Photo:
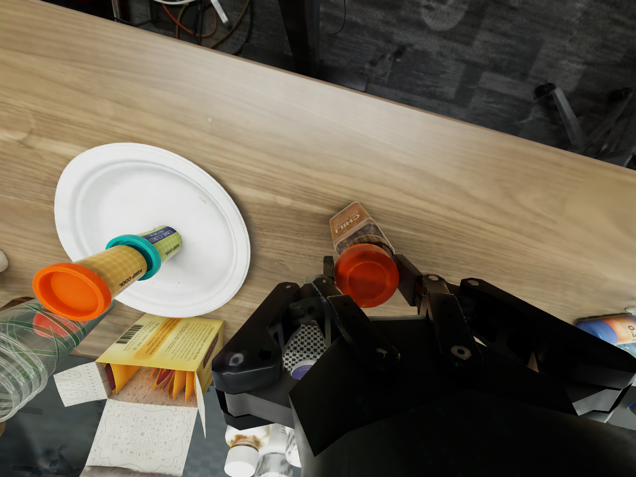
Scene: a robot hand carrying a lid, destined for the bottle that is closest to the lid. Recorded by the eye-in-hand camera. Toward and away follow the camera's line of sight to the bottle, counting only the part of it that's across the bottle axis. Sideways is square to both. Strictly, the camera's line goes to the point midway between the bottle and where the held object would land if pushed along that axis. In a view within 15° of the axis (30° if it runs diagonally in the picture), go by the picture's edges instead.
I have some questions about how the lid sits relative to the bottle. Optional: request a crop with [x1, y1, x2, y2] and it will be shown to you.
[320, 210, 430, 320]
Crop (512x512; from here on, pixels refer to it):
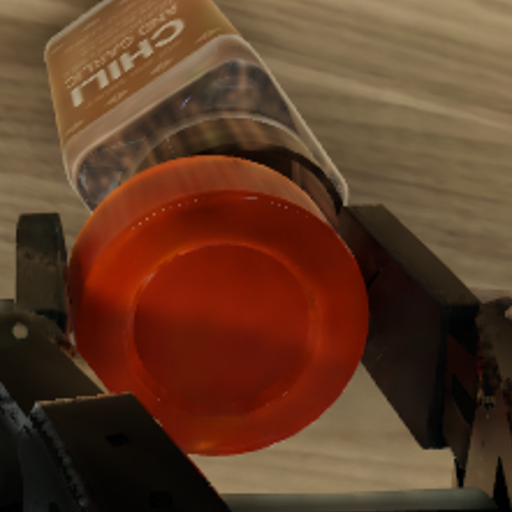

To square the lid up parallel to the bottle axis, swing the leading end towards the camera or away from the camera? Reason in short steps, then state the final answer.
Leading end at (201, 284)
10 mm back along its center line: (214, 312)
If it were straight, that would be at (215, 317)
The difference has a component of 5.5 px towards the camera
At about 5.58 px/mm, that's 5.5 / 5.58 = 1.0 mm
Its back end leans asin(1.0 / 10) = 6° that way, so its leading end points away from the camera
Final answer: towards

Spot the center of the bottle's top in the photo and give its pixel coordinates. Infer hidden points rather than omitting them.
(237, 243)

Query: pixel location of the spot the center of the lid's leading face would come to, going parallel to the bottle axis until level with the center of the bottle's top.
(192, 260)

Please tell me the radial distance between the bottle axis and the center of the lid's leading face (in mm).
8.2 mm
